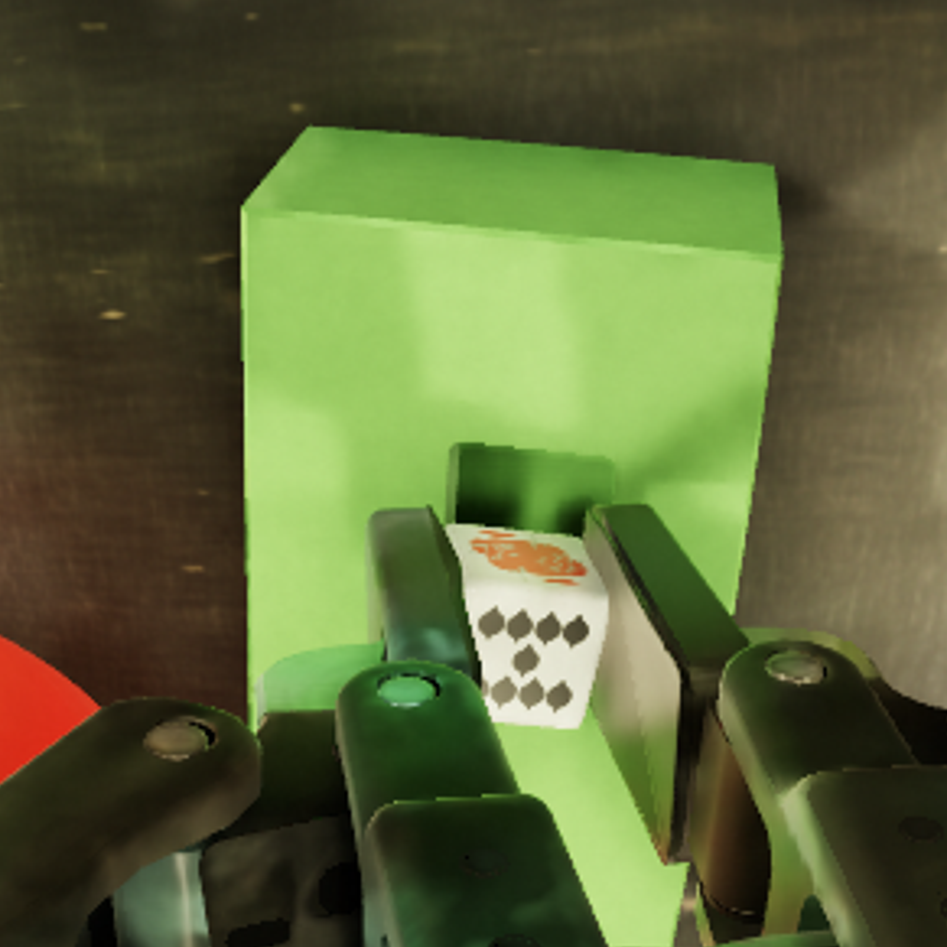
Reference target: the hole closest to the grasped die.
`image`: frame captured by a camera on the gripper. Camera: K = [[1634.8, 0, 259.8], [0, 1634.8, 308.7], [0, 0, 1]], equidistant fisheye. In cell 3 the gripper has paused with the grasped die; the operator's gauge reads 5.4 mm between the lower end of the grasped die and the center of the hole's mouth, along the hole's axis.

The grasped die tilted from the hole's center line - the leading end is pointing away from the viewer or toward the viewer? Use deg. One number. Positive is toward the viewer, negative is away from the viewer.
-10
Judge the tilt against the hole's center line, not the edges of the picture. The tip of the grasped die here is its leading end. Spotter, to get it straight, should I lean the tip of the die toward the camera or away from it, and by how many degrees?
Toward the camera, 10°
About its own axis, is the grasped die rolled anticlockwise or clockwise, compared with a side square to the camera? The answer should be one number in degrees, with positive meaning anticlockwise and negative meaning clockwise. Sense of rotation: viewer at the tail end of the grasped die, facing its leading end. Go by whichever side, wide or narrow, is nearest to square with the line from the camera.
-29
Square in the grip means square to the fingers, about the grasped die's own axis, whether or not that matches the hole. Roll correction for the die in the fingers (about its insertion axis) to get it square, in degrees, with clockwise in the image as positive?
-8°
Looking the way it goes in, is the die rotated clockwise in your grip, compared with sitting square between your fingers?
Yes
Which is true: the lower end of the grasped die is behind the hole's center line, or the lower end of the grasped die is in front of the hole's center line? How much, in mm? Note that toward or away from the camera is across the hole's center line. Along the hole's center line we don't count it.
6.2 mm behind
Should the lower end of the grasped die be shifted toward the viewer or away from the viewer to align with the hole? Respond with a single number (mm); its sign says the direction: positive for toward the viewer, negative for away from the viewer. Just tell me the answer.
6.2
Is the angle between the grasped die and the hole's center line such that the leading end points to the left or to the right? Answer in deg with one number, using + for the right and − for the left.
-15
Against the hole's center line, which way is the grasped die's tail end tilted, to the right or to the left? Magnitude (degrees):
15° right
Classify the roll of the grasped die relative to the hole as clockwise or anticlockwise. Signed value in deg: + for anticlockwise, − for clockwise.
-8
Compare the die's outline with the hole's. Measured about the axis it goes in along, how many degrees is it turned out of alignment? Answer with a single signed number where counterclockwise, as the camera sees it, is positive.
-8 degrees
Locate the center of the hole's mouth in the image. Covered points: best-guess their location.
(526, 522)
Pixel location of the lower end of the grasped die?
(499, 592)
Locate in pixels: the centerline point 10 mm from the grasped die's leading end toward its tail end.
(514, 633)
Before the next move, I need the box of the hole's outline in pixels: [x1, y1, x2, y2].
[440, 439, 617, 601]
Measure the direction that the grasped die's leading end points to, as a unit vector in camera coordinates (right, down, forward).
[-0.03, -0.27, 0.96]
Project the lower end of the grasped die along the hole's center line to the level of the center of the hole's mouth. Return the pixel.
(505, 566)
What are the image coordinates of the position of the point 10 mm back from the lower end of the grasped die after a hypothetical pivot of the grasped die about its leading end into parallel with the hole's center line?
(485, 643)
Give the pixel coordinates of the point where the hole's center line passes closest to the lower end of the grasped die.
(520, 547)
